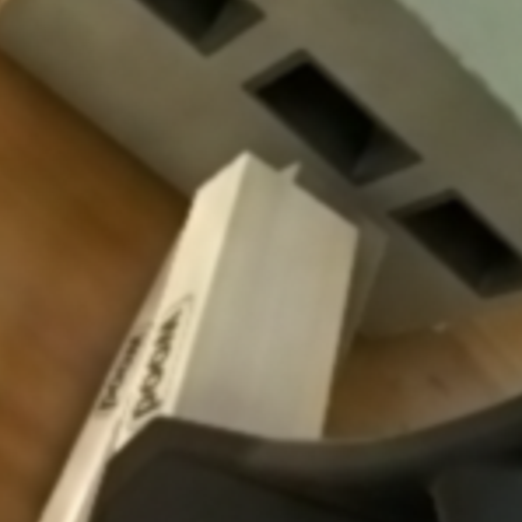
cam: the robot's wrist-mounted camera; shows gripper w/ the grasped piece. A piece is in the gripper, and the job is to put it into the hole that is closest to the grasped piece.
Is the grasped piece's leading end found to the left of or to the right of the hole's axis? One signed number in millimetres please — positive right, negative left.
-2
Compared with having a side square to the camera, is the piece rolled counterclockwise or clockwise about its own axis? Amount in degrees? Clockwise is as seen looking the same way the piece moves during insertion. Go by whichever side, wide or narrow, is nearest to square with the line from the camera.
Clockwise, 29°
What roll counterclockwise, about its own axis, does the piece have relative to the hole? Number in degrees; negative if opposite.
3
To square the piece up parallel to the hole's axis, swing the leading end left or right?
Right
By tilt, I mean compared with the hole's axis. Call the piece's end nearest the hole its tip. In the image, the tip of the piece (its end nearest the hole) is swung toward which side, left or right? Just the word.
left
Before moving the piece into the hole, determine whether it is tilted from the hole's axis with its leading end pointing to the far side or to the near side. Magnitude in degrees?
Far side, 9°
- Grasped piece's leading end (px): (279, 208)
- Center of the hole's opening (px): (331, 122)
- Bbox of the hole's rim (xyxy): [253, 60, 410, 178]
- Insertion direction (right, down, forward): [0.35, -0.80, 0.49]
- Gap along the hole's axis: 21 mm
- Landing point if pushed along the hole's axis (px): (321, 118)
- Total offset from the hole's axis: 2 mm
